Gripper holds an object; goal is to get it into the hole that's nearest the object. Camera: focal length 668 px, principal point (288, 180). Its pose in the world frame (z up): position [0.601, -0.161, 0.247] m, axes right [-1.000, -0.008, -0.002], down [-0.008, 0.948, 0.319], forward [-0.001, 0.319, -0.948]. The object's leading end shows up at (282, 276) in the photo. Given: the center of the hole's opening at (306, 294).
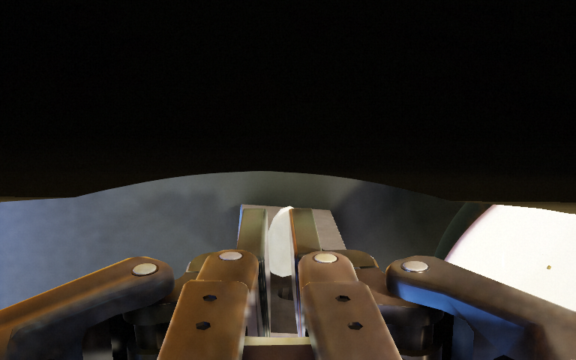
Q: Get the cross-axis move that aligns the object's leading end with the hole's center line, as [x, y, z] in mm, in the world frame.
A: [-7.1, 0.7, 3.9]
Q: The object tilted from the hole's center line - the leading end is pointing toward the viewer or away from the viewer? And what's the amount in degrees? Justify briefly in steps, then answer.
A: If it were straight, the object would be seen about 63° from end-on
It's seen about 71° from end-on
Its rear end leans 71 - 63 = 8° away from the viewer, so its leading end points toward the viewer
Answer: 8° toward
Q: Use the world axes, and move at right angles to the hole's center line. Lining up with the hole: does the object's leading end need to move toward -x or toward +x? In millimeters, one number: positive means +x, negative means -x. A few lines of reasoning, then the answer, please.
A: Move to the right ≈ 7.4 mm, along [-0.99, 0.10, 0.06]
Move away from the viewer ≈ -3.5 mm, along [-0.06, 0.01, -1.00]
x: 7.4 × -0.99 + -3.5 × -0.06 = -7.1 mm
Answer: -7.1
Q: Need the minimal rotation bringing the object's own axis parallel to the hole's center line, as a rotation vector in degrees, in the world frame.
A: [-7, 1, 0]
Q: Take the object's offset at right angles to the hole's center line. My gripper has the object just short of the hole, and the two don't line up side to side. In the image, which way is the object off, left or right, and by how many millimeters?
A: Left, 7.4 mm
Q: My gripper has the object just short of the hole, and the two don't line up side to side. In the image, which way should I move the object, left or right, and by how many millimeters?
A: Right, 7.4 mm
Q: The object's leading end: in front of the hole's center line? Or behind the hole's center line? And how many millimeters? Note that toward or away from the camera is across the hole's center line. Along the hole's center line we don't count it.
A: 3.5 mm behind
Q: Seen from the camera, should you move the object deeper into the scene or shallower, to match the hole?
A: Shallower
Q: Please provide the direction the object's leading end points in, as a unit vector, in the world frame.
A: [0.09, 0.99, 0.13]
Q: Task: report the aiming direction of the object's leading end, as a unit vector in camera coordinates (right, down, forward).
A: [-0.10, 0.98, 0.19]
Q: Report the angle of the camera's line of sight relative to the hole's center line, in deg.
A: 62
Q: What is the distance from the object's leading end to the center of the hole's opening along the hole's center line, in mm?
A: 2.9
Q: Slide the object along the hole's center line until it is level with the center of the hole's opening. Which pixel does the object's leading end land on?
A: (281, 285)
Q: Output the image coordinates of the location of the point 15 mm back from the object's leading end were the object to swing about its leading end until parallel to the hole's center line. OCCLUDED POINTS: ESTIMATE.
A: (288, 228)
